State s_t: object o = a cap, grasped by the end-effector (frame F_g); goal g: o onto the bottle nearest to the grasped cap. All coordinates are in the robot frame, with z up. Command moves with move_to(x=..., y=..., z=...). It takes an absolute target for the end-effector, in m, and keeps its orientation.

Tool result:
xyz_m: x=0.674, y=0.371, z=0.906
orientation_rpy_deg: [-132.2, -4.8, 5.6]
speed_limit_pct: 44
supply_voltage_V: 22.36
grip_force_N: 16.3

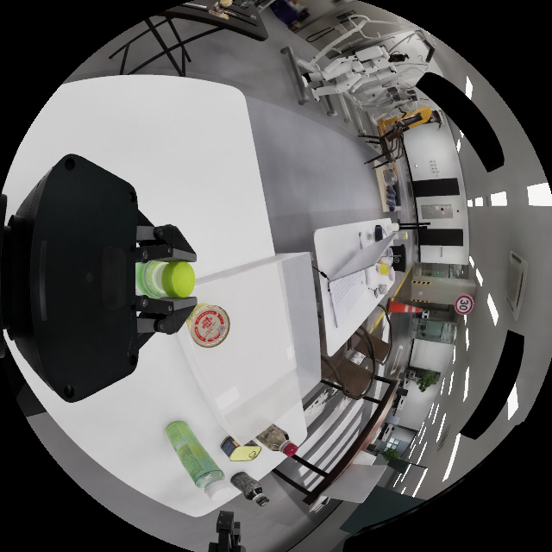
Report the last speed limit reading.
44%
